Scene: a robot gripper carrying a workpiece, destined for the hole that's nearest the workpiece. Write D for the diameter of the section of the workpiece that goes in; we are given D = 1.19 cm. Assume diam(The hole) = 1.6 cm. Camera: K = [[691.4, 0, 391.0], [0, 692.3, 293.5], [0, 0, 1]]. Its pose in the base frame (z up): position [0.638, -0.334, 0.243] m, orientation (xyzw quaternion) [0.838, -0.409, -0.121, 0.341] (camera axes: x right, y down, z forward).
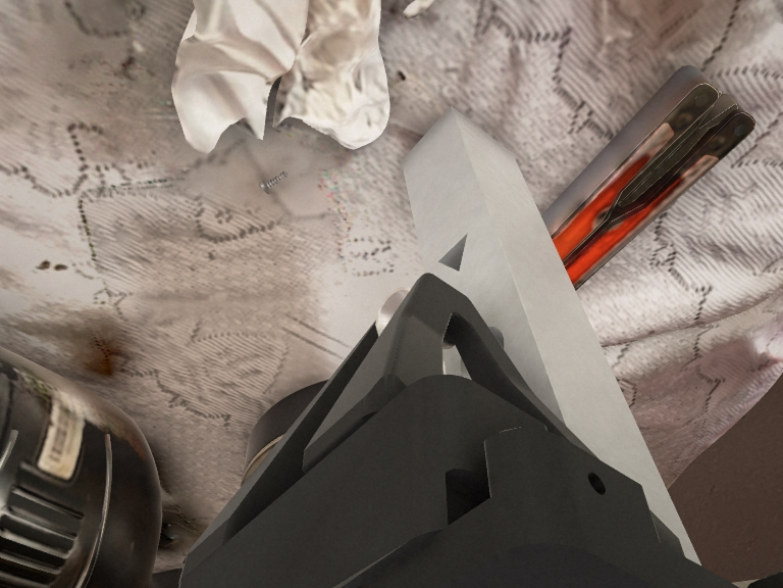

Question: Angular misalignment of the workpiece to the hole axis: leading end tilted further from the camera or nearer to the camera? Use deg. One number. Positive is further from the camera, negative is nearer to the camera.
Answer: 9

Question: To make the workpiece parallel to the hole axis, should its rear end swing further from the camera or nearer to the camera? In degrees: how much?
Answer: 9° further

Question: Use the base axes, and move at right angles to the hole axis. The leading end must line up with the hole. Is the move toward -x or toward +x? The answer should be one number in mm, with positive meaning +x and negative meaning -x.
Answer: -0.6

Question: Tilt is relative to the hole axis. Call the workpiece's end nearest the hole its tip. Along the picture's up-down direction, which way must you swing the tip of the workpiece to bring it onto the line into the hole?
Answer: Downward

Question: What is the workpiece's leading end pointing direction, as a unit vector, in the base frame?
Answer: [-0.01, -0.98, -0.19]

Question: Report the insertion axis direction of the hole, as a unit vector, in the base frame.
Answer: [0.00, -1.00, 0.00]

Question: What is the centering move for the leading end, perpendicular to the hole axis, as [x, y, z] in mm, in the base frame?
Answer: [-0.6, 0.0, -1.5]

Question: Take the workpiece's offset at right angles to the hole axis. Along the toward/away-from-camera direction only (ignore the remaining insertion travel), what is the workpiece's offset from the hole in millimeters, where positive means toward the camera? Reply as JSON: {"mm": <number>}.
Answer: {"mm": 1.5}

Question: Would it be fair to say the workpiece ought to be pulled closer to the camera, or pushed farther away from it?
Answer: pushed
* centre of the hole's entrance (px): [481, 354]
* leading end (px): [450, 338]
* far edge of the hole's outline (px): [465, 345]
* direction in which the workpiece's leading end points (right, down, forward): [0.73, 0.30, 0.61]
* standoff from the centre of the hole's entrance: 12.0 mm
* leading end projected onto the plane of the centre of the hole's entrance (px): [484, 356]
